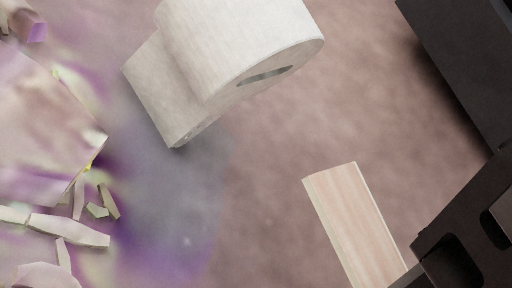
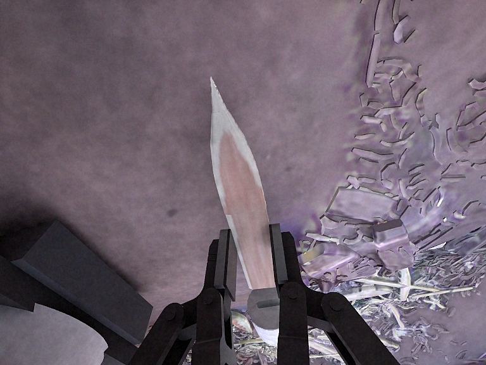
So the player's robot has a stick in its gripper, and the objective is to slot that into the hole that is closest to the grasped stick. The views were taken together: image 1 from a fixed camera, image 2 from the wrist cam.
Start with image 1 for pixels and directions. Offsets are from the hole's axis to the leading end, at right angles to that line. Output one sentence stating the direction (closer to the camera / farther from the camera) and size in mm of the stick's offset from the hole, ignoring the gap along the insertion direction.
The stick is 4.0 mm closer to the camera.

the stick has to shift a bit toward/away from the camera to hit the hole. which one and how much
away, 4.0 mm

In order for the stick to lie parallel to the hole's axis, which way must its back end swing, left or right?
Right

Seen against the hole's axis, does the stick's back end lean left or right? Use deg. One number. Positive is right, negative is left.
-5

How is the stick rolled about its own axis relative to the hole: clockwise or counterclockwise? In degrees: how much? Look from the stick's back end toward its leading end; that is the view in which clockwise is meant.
Clockwise, 2°

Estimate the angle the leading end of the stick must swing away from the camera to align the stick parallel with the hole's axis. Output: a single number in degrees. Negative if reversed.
0
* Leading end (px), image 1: [328, 170]
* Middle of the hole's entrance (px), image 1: [265, 75]
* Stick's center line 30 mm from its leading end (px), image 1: [372, 261]
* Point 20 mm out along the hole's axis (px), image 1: [297, 131]
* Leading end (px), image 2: [265, 285]
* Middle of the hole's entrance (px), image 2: [270, 303]
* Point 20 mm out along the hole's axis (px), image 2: [266, 291]
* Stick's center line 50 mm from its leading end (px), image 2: [253, 239]
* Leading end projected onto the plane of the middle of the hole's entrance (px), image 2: [273, 307]
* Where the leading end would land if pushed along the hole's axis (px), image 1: [270, 69]

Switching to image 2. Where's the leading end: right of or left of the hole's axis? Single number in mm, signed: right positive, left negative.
0.8
